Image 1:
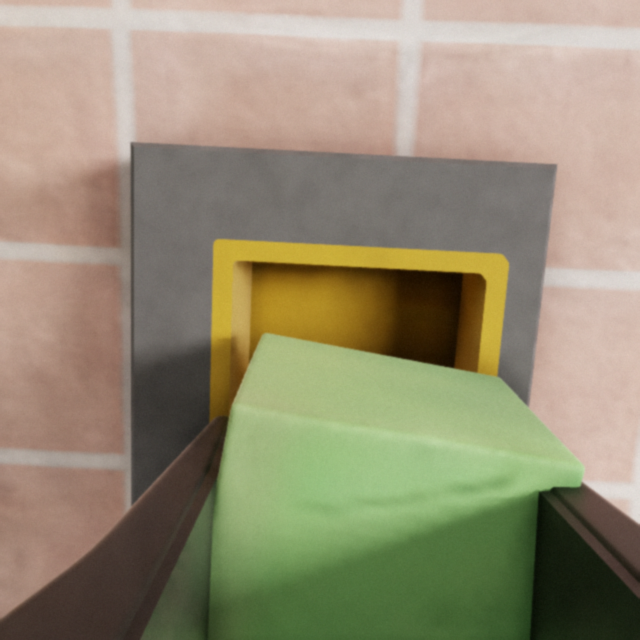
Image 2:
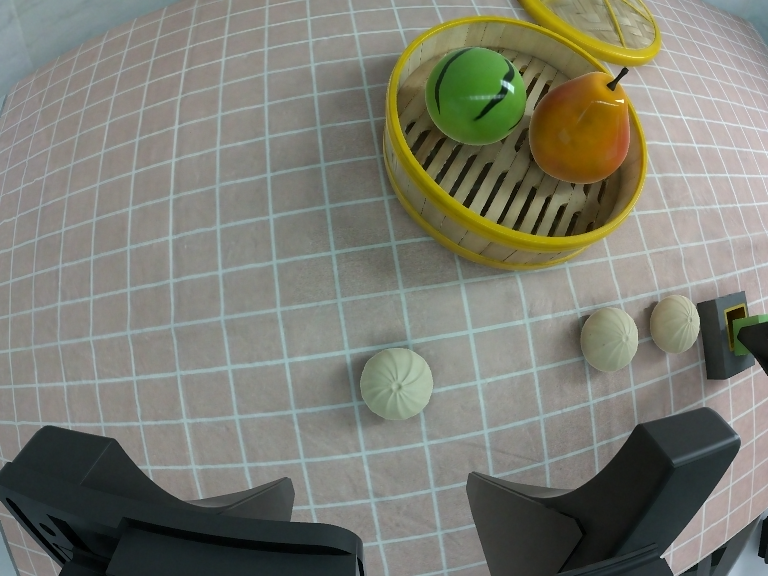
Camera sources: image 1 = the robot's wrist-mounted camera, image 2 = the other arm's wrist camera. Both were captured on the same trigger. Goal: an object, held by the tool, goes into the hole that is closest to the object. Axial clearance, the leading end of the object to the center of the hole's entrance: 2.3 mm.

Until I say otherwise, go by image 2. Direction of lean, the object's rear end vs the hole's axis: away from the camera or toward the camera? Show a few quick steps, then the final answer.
If it were straight, the object would be seen about 54° from end-on
It's seen about 57° from end-on
Its rear end leans 57 - 54 = 3° away from the camera, so its leading end points toward the camera
Answer: away
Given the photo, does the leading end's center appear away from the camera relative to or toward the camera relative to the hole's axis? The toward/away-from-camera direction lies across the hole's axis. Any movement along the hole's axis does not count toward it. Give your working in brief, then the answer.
Image 2: leading end at (741, 336), hole at (738, 326)
Image 1: leading end at (357, 468), hole at (351, 390)
Let g be the gap along the axis, d the offset away from image 2's camera, and s the offset downward in image 2
s ≈ 10.5 mm
In image 2 it looks 3.5 mm out along the axis: 0.8 g + 0.59 d - 0.01 s = 3.5
In image 1 it looks 0.8 mm across the axis (right is positive): 0.98 d - 0.2 s = 0.8
Solving: g = 2.3 mm, d = 3.0 mm
Answer: away
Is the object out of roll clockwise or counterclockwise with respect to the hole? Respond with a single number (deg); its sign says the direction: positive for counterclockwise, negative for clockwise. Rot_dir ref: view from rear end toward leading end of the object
-8
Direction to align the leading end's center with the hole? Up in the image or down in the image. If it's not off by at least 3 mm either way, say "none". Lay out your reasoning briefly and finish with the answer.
Leading end at (741, 336), hole at (738, 326)
Gap along the axis ≈ 2.3 mm
Pushed straight in, it lands at (740, 337)
Its miss has a component of 10.5 px down in the image
Scale that way ≈ 1.0 px/mm
Offset = 10.5 / 1.0 = 10.5 mm
Answer: up
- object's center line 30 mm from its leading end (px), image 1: (375, 586)
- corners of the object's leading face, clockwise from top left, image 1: (262, 330), (501, 376), (444, 594), (219, 555)
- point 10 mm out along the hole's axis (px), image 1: (351, 413)
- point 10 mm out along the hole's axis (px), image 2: (745, 325)
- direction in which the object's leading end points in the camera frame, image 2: [-0.07, 0.18, 0.98]
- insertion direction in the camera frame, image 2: [-0.02, 0.17, 0.98]
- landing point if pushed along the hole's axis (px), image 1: (357, 461)
